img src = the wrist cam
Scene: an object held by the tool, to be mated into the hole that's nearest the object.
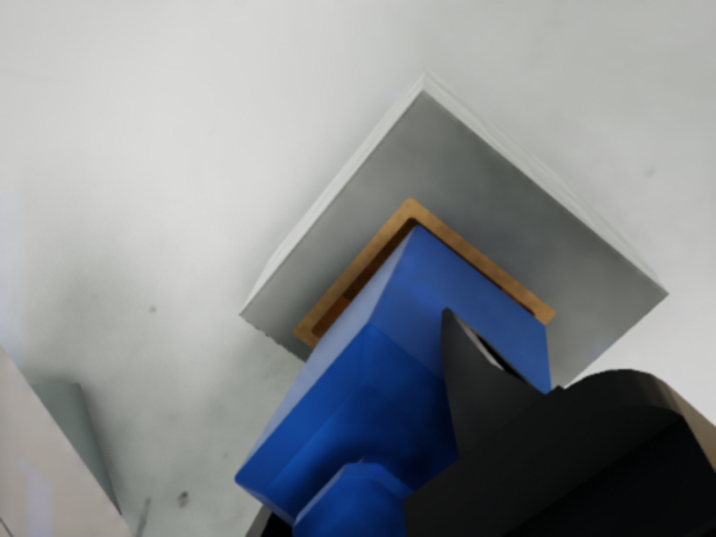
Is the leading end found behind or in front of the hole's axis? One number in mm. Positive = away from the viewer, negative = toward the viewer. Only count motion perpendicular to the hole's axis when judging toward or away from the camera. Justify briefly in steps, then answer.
Leading end at [429, 334], hole at [420, 323]
Gap along the axis ≈ 5.5 mm
Pushed straight in, it lands at [429, 324]
Its miss has a component of 1.1 px away from the viewer
Scale that way ≈ 3.12 px/mm
Offset = 1.1 / 3.12 = 0.4 mm
Answer: 0.4
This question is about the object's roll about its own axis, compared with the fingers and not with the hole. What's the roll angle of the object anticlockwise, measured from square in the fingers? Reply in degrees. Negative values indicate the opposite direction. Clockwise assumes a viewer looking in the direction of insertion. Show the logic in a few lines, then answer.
Across its leading end, its midline runs from [366, 284] to [491, 383]
Square in the fingers, that would run from [372, 277] to [484, 389]
So it's rolled about 7° anticlockwise
Answer: 7
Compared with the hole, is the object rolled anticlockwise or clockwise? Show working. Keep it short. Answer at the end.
Across its leading end, its midline runs from [366, 284] to [491, 383]
Matched to the hole, that would run from [367, 282] to [489, 385]
So it's rolled about 2° anticlockwise
Answer: anticlockwise
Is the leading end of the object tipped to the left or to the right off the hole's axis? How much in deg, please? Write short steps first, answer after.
Leading end at [429, 334]
50 mm back along its center line: [403, 425]
If it were straight, that would be at [426, 444]
The difference has a component of 23.8 px to the left
At about 4.67 px/mm, that's 23.8 / 4.67 = 5.1 mm
Its rear end leans asin(5.1 / 50) = 6° that way, so its leading end points to the right
Answer: 6 deg right
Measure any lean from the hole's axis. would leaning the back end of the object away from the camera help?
yes
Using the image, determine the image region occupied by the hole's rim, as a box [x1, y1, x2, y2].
[309, 215, 537, 419]
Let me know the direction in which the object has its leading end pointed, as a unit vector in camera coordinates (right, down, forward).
[0.20, -0.31, 0.93]
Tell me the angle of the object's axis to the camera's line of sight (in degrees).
24
